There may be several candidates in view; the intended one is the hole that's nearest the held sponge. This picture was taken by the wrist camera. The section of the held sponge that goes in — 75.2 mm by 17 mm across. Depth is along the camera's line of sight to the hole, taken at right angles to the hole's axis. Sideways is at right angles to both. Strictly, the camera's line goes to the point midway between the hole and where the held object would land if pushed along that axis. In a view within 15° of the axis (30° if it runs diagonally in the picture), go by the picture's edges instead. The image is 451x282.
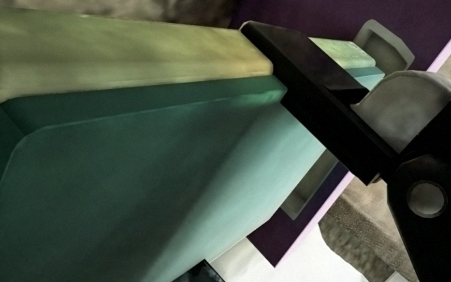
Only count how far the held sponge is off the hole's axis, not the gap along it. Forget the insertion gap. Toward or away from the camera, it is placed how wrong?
Too far away from the camera
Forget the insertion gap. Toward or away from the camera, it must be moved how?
Toward the camera
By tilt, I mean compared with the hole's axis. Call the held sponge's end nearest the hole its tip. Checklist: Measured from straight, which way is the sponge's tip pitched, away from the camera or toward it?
The tip is pitched 7° away from the camera.
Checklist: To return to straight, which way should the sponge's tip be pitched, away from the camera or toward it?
The tip should be pitched 7° toward the camera.
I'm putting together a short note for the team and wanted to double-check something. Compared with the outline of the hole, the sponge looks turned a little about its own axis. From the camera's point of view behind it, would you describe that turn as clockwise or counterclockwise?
Clockwise
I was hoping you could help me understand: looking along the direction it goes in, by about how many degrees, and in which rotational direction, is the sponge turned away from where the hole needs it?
2° clockwise
